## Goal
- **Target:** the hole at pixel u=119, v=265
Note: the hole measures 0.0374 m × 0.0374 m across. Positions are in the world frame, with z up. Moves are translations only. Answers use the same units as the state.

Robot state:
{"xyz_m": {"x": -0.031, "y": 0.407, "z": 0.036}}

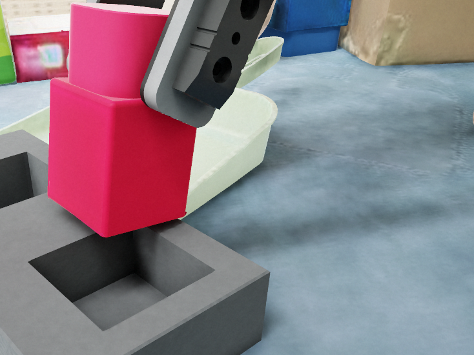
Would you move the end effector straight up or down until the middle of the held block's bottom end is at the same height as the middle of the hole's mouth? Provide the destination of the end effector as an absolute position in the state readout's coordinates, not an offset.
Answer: {"x": -0.031, "y": 0.407, "z": 0.032}
